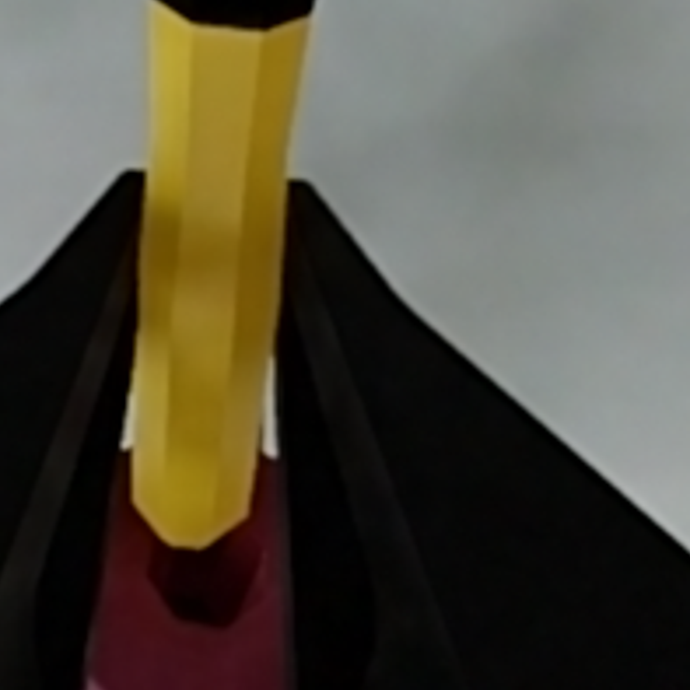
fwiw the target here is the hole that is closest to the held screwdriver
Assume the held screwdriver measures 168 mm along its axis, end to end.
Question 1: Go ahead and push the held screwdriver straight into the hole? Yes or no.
No. Tilt the held screwdriver's back end 8° right, pivoting on its leading end. Move the held screwdriver 0.005 m right and 0.006 m towards the camera. Then guide it straight in.
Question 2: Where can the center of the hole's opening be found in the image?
(207, 564)
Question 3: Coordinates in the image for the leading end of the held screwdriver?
(190, 515)
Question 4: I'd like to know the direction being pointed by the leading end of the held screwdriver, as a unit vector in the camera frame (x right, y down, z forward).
[-0.06, 0.78, 0.62]
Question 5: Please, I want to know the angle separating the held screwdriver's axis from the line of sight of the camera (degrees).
30°
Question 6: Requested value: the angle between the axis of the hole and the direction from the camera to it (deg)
29°
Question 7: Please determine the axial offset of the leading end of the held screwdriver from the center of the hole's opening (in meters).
0.002 m
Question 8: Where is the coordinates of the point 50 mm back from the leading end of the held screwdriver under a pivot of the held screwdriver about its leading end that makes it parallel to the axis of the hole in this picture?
(258, 318)
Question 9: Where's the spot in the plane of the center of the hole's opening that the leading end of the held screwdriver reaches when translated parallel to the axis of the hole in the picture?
(188, 520)
